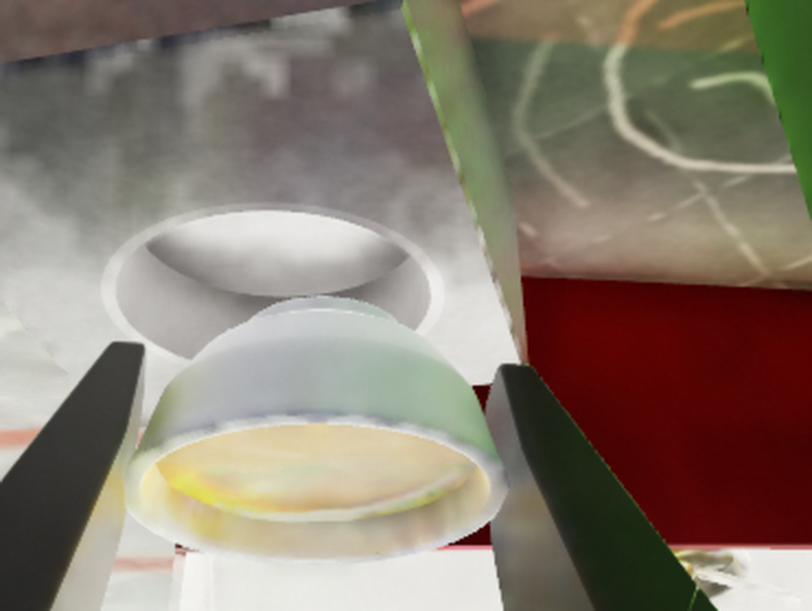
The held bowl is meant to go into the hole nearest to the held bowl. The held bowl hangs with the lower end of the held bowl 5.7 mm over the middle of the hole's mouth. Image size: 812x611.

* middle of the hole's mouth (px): (274, 299)
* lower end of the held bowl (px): (323, 334)
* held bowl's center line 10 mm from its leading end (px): (320, 417)
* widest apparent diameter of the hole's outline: 315 px
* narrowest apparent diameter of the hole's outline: 162 px
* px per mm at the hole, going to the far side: 4.2
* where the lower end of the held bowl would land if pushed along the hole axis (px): (325, 291)
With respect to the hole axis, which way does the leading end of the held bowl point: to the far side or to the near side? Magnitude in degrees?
1° to the near side
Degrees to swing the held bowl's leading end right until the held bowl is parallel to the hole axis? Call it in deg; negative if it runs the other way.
0
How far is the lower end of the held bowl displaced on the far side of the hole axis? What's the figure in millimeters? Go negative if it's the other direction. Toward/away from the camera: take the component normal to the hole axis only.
-2.3
